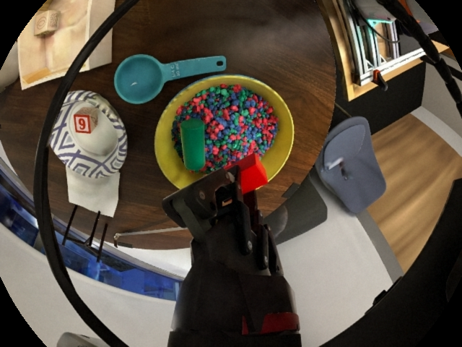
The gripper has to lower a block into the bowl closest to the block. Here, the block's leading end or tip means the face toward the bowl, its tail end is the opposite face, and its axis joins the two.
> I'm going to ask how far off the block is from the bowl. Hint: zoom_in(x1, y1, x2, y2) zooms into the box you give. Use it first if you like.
zoom_in(80, 20, 340, 280)
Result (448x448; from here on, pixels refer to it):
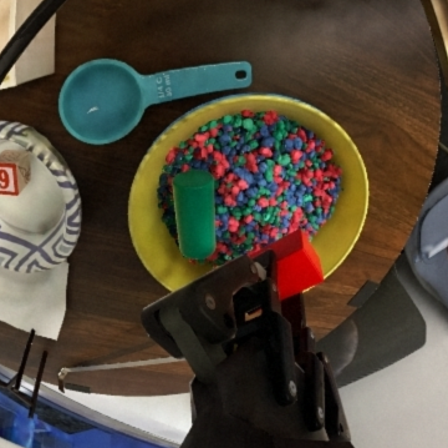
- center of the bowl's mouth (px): (255, 222)
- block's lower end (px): (274, 261)
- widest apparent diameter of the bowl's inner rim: 236 px
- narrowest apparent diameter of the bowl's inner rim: 199 px
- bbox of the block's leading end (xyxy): [230, 226, 320, 291]
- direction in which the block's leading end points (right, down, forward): [0.05, -0.56, 0.83]
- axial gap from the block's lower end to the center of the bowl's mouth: 13.6 mm
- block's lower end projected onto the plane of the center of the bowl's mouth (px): (270, 250)
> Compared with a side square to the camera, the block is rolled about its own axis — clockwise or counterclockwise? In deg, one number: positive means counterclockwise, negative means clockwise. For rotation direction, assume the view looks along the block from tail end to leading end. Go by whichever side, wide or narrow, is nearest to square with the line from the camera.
33
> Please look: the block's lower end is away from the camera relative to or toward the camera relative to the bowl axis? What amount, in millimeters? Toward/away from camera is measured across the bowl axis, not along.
away, 28.6 mm
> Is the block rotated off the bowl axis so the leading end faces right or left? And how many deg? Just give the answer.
right, 11 degrees
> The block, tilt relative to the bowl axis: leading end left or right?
right
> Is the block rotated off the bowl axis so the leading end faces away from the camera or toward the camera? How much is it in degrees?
away, 11 degrees
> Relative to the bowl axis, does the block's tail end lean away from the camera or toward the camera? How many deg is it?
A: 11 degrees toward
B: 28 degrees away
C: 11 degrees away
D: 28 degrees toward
A
